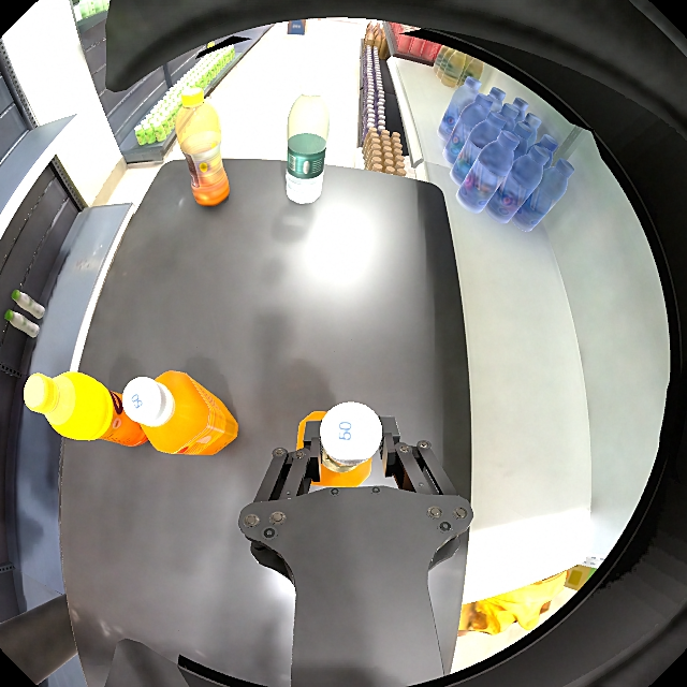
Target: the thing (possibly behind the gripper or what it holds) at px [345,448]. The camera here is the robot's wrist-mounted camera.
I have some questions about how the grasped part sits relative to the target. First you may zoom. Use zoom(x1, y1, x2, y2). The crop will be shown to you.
zoom(310, 400, 420, 510)
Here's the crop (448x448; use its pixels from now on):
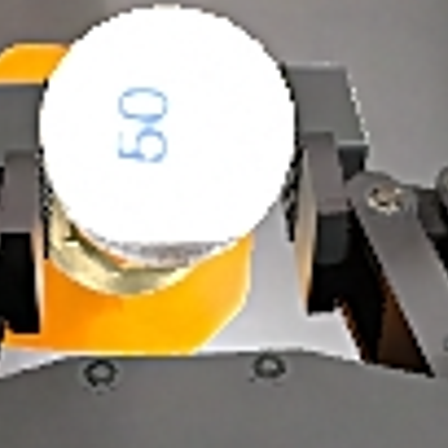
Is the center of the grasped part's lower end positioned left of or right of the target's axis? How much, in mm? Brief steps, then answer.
Leading end at (165, 151), target at (144, 196)
Gap along the axis ≈ 25.3 mm
Pushed straight on, it lands at (138, 160)
Its miss has a component of 5.7 px left
Scale that way ≈ 6.3 px/mm
Offset = 5.7 / 6.3 = 0.9 mm
Answer: 0.9 mm left
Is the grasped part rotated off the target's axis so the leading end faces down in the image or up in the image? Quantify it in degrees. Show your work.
Leading end at (165, 151)
20 mm back along its center line: (167, 127)
If it were straight, that would be at (191, 143)
The difference has a component of 15.8 px up in the image
At about 7.96 px/mm, that's 15.8 / 7.96 = 2.0 mm
Its rear end leans asin(2.0 / 20) = 6° that way, so its leading end points down in the image
Answer: 6° down
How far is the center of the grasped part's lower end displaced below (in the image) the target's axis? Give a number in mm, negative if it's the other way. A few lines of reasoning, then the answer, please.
Leading end at (165, 151), target at (144, 196)
Gap along the axis ≈ 25.3 mm
Pushed straight on, it lands at (138, 160)
Its miss has a component of 35.9 px up in the image
Scale that way ≈ 6.26 px/mm
Offset = 35.9 / 6.26 = 5.7 mm
Answer: -5.7
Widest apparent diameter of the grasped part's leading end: 233 px
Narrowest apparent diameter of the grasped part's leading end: 225 px
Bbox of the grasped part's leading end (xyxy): [48, 40, 281, 266]
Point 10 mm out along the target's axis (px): (154, 195)
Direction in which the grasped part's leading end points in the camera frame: [0.01, 0.44, 0.90]
